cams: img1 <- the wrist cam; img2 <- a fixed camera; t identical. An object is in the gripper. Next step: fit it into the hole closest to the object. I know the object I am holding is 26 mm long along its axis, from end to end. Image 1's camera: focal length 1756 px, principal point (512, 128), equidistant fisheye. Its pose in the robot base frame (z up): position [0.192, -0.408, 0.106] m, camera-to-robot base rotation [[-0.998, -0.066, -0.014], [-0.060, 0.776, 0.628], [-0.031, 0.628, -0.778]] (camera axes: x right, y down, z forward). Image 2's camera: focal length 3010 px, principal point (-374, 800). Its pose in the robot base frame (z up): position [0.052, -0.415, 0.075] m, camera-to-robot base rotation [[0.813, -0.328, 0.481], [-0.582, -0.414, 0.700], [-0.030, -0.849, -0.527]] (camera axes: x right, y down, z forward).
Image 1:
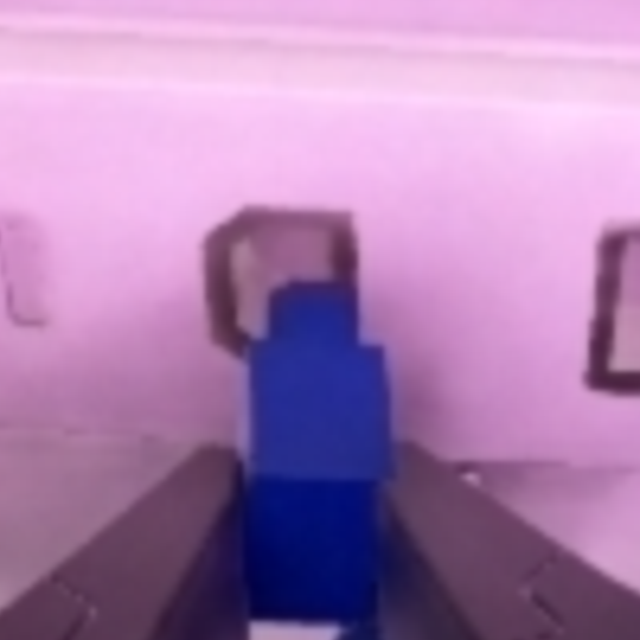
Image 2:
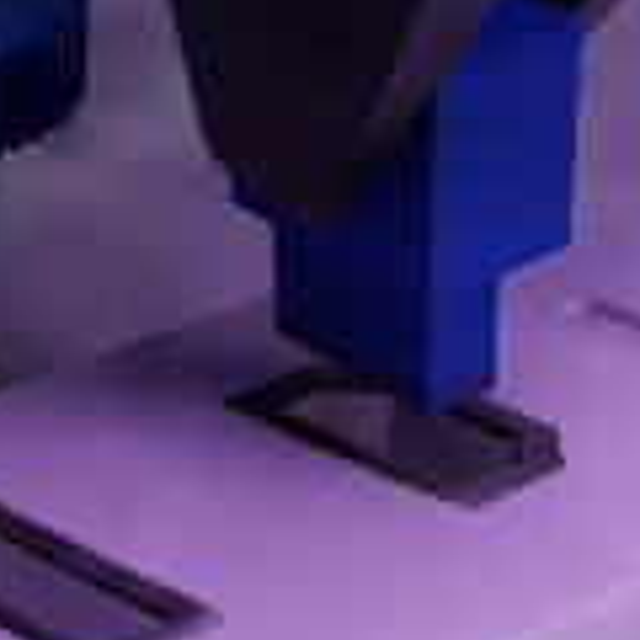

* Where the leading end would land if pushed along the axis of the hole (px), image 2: (384, 437)
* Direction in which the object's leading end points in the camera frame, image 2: [0.14, 0.79, 0.60]
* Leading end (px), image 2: (393, 354)
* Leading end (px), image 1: (302, 341)
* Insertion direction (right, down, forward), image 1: [0.03, -0.63, 0.78]
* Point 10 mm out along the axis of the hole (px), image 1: (268, 368)
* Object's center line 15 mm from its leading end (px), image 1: (307, 458)

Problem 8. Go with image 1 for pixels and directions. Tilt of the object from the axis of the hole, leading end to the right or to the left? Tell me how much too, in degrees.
8° left

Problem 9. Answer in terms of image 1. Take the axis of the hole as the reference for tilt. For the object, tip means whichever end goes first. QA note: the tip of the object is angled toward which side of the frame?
Left
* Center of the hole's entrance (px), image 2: (408, 425)

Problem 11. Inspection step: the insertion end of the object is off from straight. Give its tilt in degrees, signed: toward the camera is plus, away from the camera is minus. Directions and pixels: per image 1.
-2°

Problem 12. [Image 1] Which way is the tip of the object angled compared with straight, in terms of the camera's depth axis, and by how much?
Away from the camera, 2°
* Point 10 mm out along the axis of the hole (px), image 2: (423, 295)
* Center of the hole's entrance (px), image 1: (281, 295)

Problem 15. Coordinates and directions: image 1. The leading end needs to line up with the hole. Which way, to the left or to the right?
Left

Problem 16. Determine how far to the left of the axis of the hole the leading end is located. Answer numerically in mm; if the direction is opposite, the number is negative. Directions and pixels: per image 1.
-2.8
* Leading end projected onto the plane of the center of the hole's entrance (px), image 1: (309, 295)

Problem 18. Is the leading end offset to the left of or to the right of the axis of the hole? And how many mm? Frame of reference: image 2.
1.6 mm left

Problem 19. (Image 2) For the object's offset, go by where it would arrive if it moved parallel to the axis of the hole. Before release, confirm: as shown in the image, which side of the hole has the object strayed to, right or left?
Left
